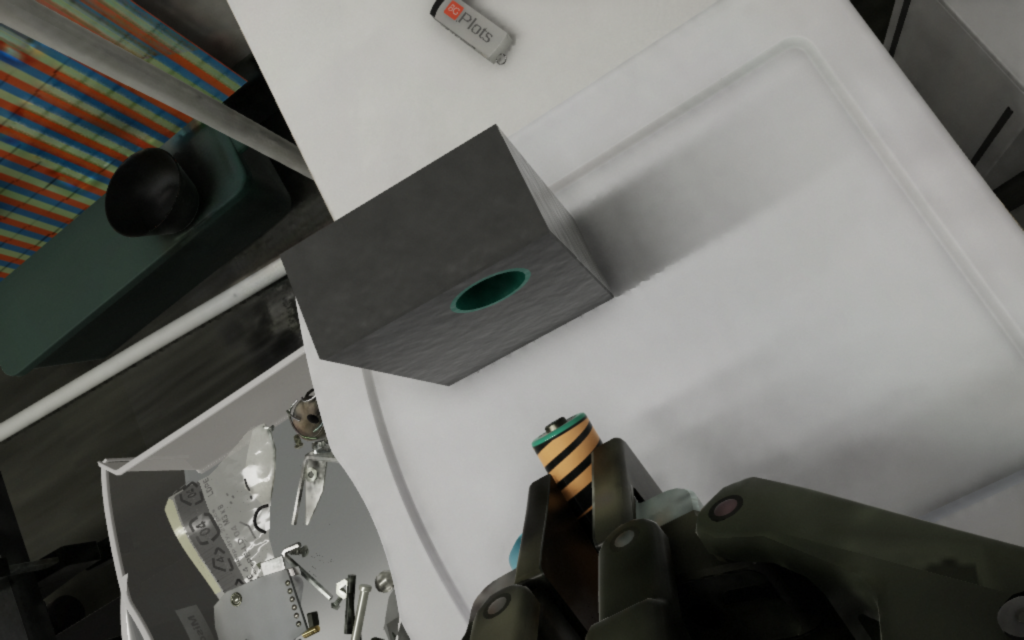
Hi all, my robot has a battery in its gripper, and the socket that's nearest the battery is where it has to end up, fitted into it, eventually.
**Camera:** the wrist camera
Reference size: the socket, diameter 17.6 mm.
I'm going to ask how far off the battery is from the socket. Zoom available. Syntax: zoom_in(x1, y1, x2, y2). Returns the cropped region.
zoom_in(330, 190, 630, 490)
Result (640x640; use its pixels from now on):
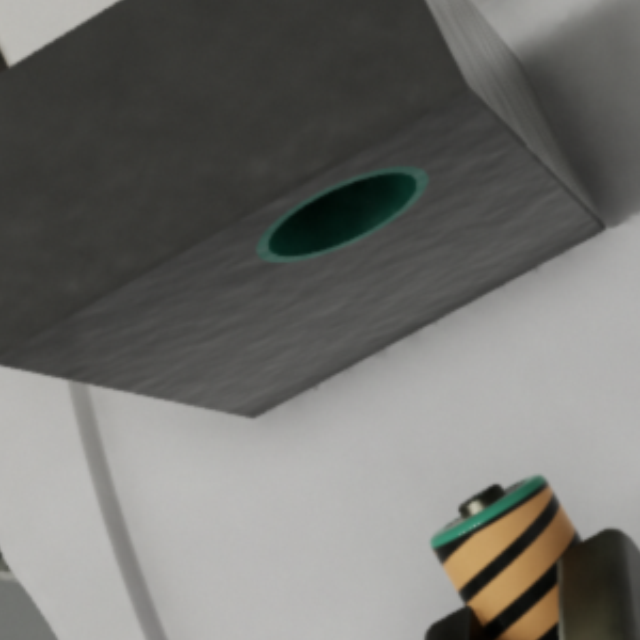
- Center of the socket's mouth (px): [343, 215]
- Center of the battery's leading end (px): [477, 494]
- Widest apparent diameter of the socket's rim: 162 px
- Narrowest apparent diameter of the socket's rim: 52 px
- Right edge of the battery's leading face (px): [532, 462]
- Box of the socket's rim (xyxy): [268, 173, 416, 256]
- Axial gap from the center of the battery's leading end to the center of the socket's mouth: 33.0 mm
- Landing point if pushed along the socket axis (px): [352, 226]

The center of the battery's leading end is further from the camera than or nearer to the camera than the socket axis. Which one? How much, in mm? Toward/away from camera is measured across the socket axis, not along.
4.7 mm further

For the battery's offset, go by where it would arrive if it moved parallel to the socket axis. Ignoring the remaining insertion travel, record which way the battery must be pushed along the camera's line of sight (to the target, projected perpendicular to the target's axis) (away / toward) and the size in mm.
Toward, 4.7 mm

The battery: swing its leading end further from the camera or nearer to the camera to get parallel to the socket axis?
Further
